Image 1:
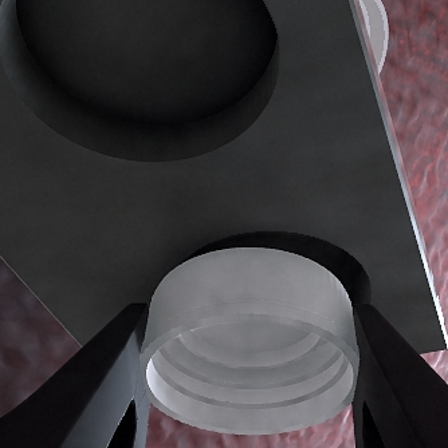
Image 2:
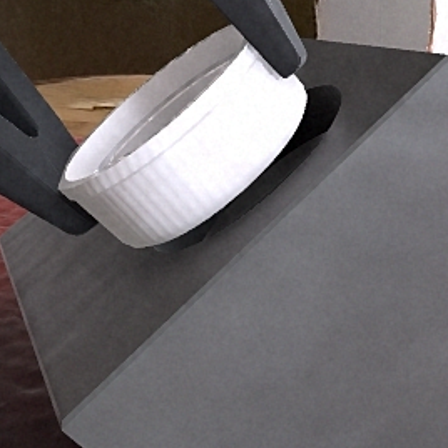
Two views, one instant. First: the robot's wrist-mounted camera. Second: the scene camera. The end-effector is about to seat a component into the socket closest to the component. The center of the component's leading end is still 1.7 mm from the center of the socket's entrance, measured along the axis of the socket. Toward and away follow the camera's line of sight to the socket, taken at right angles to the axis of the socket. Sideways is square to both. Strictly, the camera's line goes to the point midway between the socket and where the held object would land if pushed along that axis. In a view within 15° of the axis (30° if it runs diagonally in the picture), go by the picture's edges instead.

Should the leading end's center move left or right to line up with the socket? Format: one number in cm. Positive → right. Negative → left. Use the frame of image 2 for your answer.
0.3
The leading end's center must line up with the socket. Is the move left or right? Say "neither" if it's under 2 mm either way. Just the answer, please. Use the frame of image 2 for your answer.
Right
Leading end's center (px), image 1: (251, 306)
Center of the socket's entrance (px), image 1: (269, 298)
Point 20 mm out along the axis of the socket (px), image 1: (271, 411)
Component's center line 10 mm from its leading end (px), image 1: (250, 359)
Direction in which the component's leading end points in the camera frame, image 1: [0.01, -0.64, 0.77]
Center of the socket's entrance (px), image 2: (246, 164)
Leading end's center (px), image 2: (221, 168)
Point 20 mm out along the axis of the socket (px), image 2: (151, 62)
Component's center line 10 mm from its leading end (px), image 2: (174, 119)
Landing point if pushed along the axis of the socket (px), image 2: (229, 176)
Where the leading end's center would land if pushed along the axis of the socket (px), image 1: (251, 298)
